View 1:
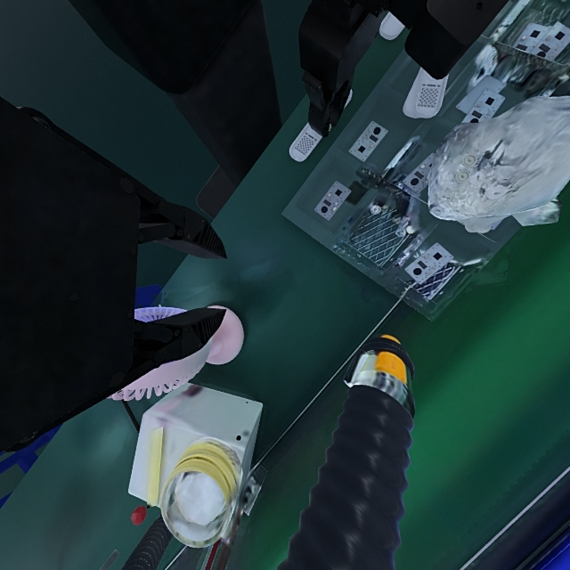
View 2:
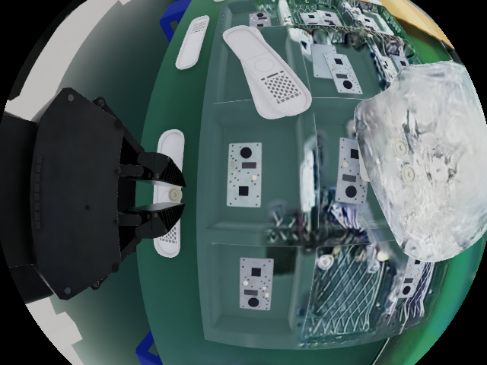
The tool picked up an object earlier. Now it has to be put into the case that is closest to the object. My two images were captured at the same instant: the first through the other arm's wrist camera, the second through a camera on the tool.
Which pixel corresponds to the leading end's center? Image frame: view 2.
(175, 194)
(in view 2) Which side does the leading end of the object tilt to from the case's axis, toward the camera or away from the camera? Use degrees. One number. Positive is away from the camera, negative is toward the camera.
0
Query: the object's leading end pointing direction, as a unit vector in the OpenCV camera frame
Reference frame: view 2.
[0.18, 0.07, 0.98]
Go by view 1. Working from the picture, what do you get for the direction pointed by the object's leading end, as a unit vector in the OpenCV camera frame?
[0.14, -0.02, 0.99]
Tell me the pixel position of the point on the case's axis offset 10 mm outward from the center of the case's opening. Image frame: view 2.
(160, 192)
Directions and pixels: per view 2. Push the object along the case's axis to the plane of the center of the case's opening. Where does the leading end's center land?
(175, 194)
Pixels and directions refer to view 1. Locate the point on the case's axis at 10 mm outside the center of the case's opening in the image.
(320, 117)
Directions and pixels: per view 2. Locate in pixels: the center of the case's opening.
(165, 192)
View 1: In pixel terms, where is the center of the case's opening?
(320, 122)
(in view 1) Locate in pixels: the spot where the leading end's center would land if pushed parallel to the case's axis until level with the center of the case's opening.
(325, 127)
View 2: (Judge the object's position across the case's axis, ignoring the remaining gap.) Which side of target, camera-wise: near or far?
Near.
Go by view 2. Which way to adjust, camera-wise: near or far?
Far.
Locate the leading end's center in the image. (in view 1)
(325, 127)
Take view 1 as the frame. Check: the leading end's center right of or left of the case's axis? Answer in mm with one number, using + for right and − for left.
10.9
